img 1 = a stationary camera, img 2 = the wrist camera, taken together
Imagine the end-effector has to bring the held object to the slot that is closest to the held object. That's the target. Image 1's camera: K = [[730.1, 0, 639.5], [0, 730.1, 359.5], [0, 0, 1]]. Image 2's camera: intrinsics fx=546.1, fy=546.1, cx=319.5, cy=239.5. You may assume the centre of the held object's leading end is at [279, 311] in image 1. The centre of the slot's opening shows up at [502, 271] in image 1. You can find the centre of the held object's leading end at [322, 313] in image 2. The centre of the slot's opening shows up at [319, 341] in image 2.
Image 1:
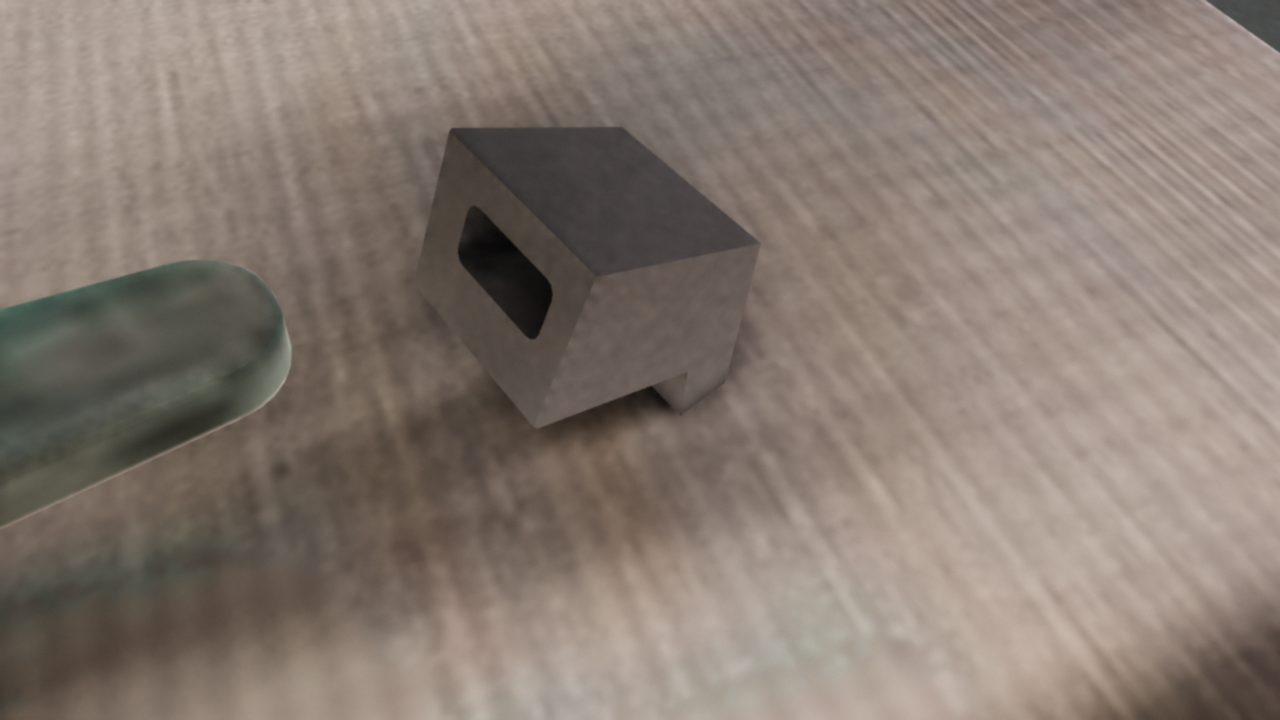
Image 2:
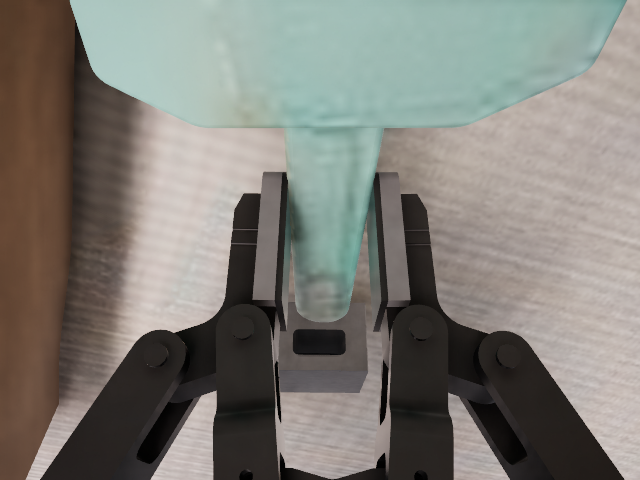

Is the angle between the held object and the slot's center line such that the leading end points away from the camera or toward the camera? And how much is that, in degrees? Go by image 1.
Toward, 10°
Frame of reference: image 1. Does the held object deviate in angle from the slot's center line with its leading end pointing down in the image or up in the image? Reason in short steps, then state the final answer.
Leading end at [279, 311]
20 mm back along its center line: [71, 386]
If it were straight, that would be at [57, 350]
The difference has a component of 38.8 px down in the image
At about 10.69 px/mm, that's 38.8 / 10.69 = 3.6 mm
Its rear end leans asin(3.6 / 20) = 10° that way, so its leading end points up in the image
Answer: Up
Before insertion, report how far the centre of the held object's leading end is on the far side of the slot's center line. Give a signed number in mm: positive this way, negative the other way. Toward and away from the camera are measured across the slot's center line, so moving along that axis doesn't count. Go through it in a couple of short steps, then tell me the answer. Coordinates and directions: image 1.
Image 1: leading end at [279, 311], slot at [502, 271]
Image 2: leading end at [322, 313], slot at [319, 341]
Let g be the gap along the axis, d the offset away from image 1's camera, and s the offset downward in image 1
s ≈ 0.1 mm
In image 1 it looks 25.0 mm out along the axis: 0.81 g + 0.58 d = 25.0
In image 2 it looks 0.0 mm across the axis (right is positive): 0.65 d - 0.76 s = 0.0
Solving: g = 30.8 mm, d = 0.1 mm
Answer: 0.1
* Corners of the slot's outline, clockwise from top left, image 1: [470, 199], [556, 288], [534, 345], [455, 257]
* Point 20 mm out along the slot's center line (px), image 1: [369, 295]
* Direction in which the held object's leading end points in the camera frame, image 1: [0.74, -0.40, 0.53]
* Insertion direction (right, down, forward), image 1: [0.68, -0.23, 0.70]
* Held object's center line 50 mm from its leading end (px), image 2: [328, 207]
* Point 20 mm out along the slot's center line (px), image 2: [321, 324]
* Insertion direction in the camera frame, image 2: [-0.04, 0.48, 0.88]
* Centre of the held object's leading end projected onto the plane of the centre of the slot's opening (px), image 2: [319, 341]
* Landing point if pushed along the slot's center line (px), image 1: [502, 272]
